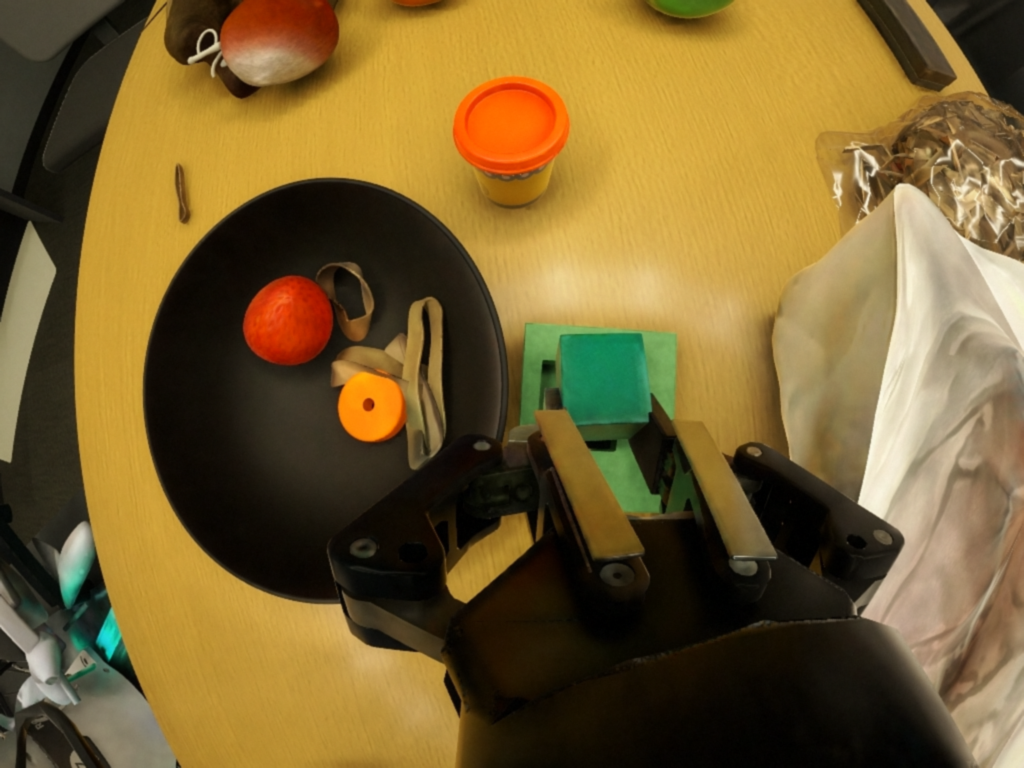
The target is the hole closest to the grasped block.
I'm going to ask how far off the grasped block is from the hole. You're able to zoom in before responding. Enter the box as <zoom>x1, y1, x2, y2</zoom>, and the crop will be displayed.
<zoom>470, 290, 680, 500</zoom>
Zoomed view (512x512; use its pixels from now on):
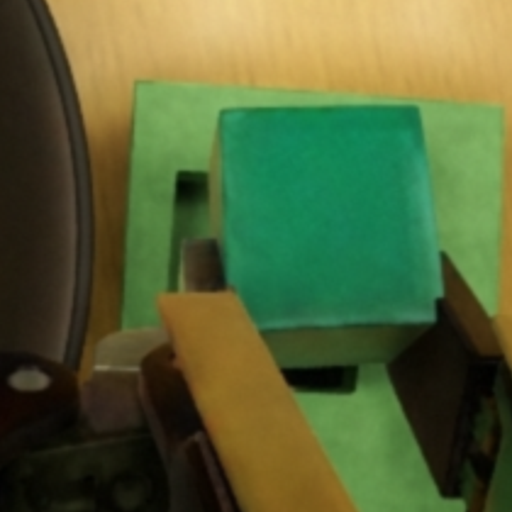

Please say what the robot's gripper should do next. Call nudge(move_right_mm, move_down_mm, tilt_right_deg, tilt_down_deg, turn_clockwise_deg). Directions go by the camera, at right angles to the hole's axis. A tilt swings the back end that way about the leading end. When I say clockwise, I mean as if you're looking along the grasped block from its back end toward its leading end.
nudge(-5.6, 2.7, -2, 16, 5)

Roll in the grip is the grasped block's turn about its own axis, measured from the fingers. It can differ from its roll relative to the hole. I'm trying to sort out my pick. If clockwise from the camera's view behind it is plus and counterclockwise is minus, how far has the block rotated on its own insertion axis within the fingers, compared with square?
-3°

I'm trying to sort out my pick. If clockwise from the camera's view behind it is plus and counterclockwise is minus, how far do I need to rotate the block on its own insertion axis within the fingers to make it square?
3°

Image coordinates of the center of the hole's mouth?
[266, 283]

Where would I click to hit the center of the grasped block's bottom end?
[304, 265]

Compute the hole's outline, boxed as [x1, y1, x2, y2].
[160, 169, 368, 396]

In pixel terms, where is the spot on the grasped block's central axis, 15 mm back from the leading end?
[318, 234]

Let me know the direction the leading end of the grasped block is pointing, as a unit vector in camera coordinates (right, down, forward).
[0.03, 0.34, 0.94]

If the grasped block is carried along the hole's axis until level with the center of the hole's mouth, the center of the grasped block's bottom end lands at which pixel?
[298, 267]
